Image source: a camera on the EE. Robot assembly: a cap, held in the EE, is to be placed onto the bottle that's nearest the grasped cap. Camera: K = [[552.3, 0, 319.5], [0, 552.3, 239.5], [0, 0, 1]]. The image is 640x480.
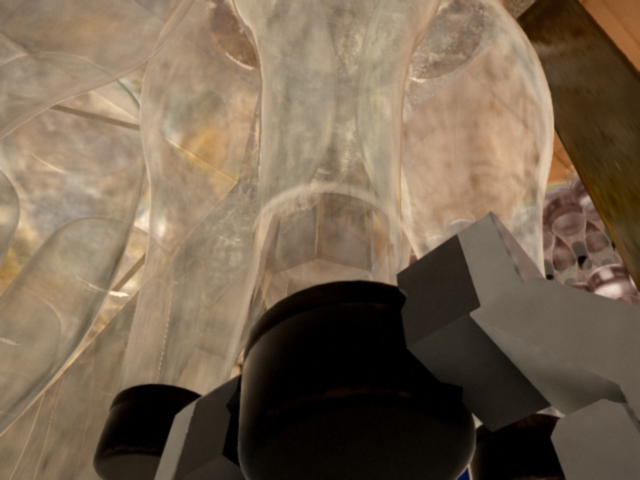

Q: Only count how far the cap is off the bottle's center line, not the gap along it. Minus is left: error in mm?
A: 3.5 mm

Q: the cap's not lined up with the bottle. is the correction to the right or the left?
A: to the left

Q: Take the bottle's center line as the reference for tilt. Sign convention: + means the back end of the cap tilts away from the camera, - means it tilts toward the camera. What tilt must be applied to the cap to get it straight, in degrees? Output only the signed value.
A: +5

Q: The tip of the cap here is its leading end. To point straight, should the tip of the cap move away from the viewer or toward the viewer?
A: toward

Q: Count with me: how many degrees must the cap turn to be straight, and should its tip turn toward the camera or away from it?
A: 5 degrees, toward the camera.

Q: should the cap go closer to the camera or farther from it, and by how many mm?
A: farther from the camera, 3.2 mm

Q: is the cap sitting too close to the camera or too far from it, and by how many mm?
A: too close to the camera, 3.2 mm

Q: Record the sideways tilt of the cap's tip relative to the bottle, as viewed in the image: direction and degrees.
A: Left, 5°

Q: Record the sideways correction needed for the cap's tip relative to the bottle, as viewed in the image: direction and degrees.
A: Right, 5°

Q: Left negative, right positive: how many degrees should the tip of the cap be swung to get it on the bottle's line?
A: 5°
